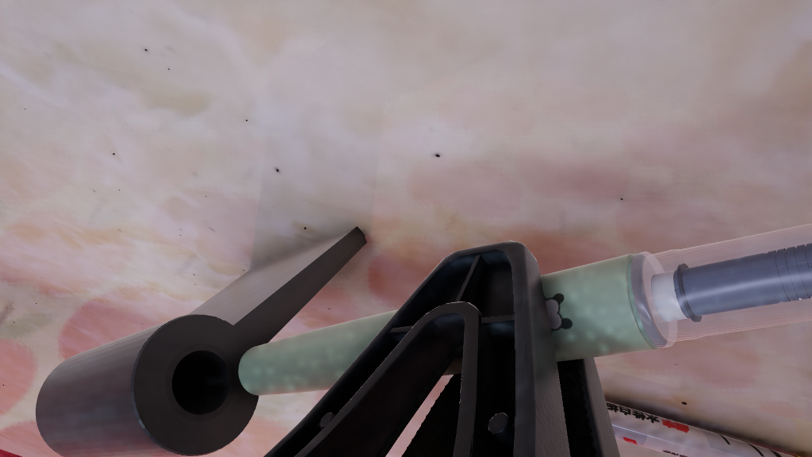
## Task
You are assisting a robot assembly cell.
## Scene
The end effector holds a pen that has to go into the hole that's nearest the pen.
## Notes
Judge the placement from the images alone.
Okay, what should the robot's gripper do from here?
Swing the pen's rear end 2.6° toward the camera, pivoting on its leading end. Shift the pen 9.5 mm toward the camera. Then slide it straight in.
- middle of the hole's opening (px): (202, 382)
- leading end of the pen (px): (255, 371)
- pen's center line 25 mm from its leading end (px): (339, 356)
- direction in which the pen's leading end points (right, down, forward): [-0.76, 0.26, 0.60]
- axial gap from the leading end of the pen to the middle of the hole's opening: 4.0 mm
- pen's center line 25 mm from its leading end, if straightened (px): (334, 354)
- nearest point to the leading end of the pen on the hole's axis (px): (212, 379)
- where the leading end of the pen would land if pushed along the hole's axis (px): (244, 373)
